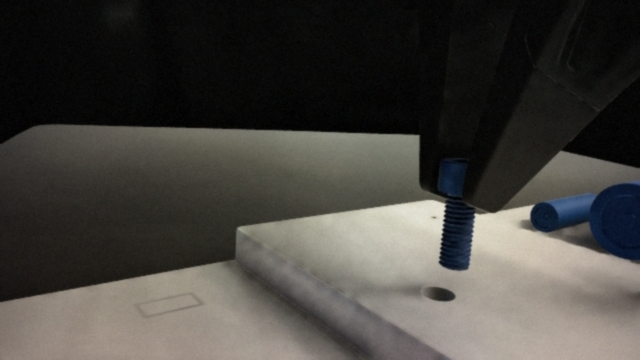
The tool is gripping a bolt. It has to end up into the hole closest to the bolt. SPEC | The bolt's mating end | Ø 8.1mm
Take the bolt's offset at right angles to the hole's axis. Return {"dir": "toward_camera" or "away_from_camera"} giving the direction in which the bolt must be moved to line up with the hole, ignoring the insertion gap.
{"dir": "toward_camera"}

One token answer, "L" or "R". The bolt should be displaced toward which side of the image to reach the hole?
L
